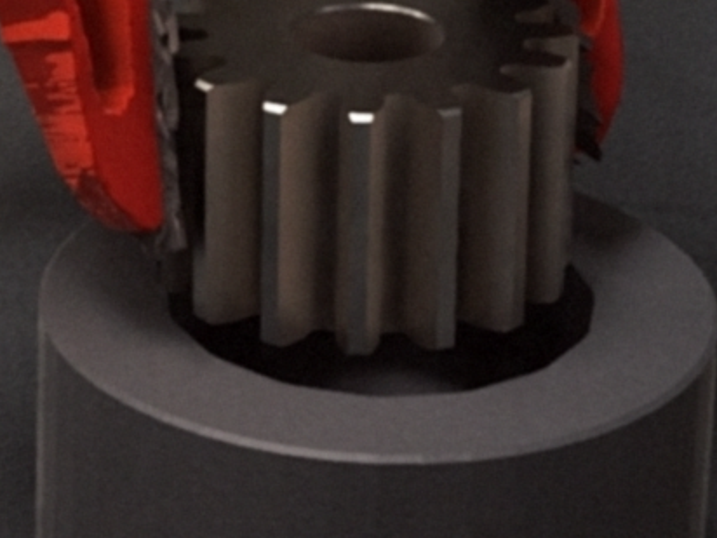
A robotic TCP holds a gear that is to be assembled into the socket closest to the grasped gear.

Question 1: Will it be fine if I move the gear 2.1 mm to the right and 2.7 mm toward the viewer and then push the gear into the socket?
Yes. It's already straight, so go ahead.
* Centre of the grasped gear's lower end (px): [361, 266]
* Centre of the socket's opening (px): [380, 296]
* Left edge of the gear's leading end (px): [151, 260]
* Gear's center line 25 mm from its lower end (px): [366, 38]
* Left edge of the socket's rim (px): [164, 287]
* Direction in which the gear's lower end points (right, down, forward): [-0.04, 0.91, 0.41]
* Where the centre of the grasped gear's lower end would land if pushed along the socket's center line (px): [360, 284]
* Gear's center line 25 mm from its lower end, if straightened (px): [370, 40]
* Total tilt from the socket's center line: 2 degrees
